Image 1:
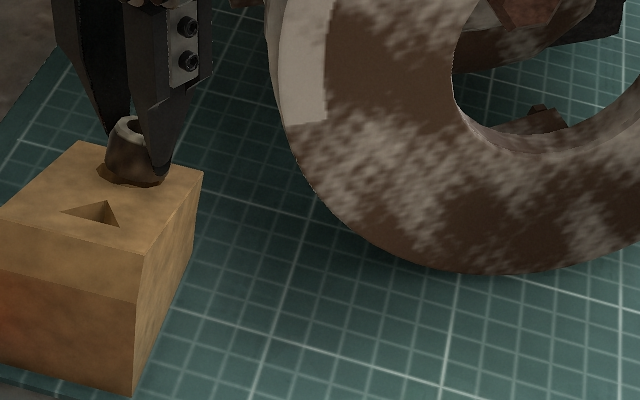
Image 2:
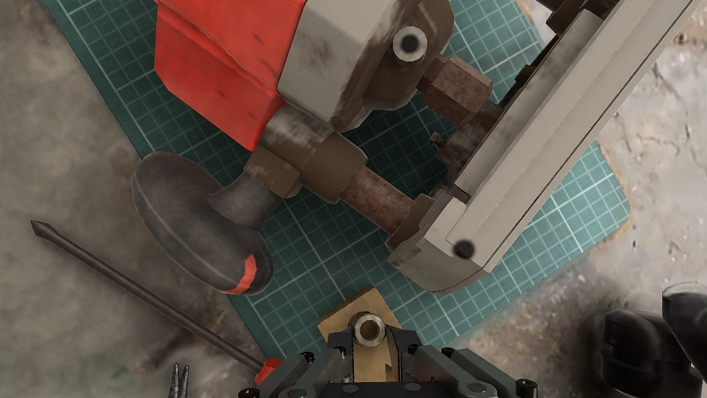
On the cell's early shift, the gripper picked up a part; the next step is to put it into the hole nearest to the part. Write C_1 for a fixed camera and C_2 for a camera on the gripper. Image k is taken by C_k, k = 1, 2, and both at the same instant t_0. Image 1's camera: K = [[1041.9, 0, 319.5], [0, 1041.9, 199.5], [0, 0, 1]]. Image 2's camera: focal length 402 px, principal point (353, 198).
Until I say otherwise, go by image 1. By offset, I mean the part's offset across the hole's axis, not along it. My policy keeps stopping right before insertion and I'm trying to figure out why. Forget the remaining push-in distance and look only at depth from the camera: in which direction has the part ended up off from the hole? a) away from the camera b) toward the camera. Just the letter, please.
b
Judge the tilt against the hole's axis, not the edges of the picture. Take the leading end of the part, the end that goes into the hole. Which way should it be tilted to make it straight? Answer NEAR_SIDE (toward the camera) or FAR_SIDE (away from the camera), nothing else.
NEAR_SIDE
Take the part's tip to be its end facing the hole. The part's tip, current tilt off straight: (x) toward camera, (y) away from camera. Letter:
y
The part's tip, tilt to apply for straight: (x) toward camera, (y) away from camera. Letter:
x
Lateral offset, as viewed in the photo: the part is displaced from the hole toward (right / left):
Right
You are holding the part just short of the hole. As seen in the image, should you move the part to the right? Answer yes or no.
No
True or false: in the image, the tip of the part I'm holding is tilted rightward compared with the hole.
False
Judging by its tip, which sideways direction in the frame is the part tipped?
Left
